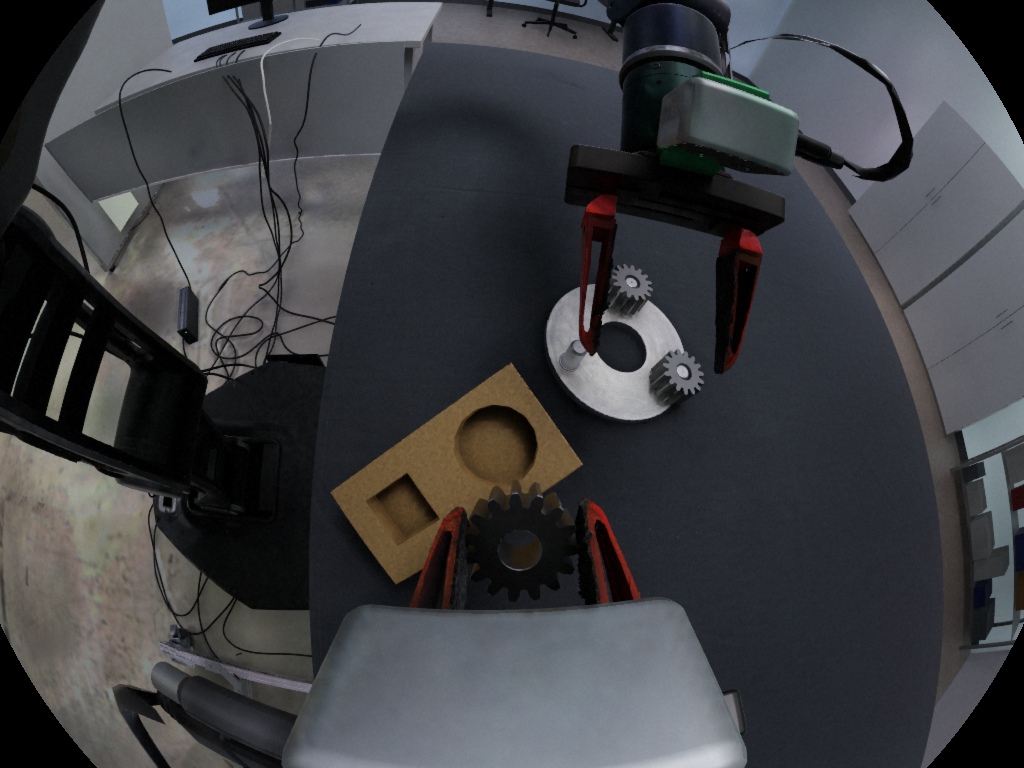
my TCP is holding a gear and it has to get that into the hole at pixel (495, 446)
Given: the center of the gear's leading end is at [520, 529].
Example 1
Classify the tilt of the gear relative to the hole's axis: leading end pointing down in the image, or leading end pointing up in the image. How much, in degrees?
Down, 1°

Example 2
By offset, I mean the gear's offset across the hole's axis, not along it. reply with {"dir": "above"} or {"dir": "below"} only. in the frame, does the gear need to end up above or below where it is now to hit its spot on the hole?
{"dir": "above"}

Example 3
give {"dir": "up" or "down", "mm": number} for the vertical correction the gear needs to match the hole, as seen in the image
{"dir": "up", "mm": 30.0}

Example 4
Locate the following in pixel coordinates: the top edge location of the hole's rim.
[495, 404]

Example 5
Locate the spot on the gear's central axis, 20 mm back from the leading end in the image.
[519, 545]

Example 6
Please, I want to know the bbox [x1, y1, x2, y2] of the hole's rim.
[454, 405, 537, 487]

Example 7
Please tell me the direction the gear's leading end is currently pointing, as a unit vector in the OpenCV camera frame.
[0.02, 0.07, 1.00]

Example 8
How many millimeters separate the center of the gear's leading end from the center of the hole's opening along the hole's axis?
Can't tell exactly from nearly end-on: probably 29 to 50 mm. A side view would help.

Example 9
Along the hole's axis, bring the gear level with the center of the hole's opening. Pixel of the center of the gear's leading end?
[520, 503]

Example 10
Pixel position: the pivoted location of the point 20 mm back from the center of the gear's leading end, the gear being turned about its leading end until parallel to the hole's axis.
[519, 546]
